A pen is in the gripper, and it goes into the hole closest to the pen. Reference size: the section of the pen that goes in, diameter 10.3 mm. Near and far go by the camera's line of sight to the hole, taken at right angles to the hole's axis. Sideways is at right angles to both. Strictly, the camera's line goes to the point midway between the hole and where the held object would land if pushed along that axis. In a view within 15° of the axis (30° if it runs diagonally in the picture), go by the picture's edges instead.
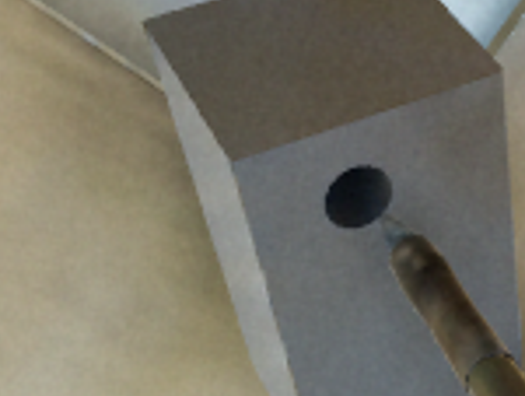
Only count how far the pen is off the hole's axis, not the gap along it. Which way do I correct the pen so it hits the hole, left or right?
left
